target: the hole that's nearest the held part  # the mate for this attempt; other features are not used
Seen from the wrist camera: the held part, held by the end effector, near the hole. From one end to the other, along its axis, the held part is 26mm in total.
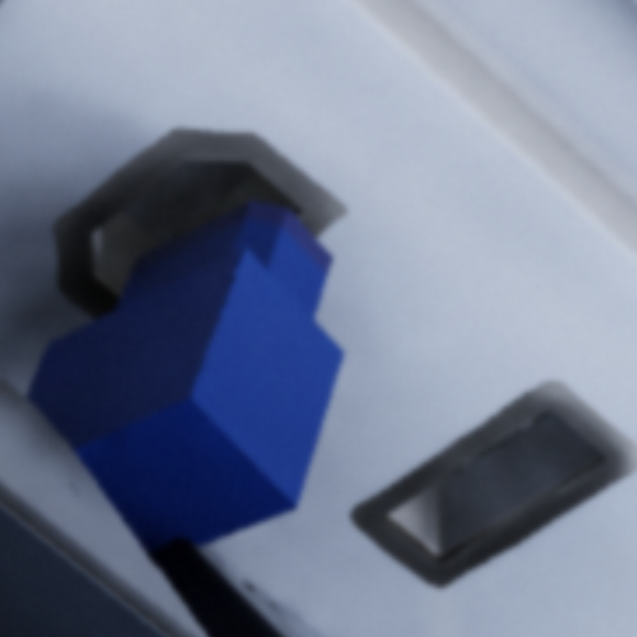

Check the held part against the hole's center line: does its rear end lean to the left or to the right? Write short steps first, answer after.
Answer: Leading end at (224, 261)
20 mm back along its center line: (161, 436)
If it were straight, that would be at (201, 425)
The difference has a component of 37.1 px to the left
At about 13.49 px/mm, that's 37.1 / 13.49 = 2.8 mm
Its rear end leans asin(2.8 / 20) = 8° that way, so its leading end points to the right
Answer: Left
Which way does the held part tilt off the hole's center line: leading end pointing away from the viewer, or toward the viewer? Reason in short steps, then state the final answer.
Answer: Leading end at (224, 261)
20 mm back along its center line: (161, 436)
If it were straight, that would be at (201, 425)
The difference has a component of 20.3 px away from the viewer
At about 10.1 px/mm, that's 20.3 / 10.1 = 2.0 mm
Its rear end leans asin(2.0 / 20) = 6° that way, so its leading end points toward the viewer
Answer: Toward
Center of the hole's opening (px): (180, 234)
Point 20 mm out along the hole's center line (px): (153, 393)
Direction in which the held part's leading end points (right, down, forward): [0.28, -0.61, 0.74]
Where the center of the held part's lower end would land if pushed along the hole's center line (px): (227, 240)
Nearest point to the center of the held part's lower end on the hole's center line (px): (177, 255)
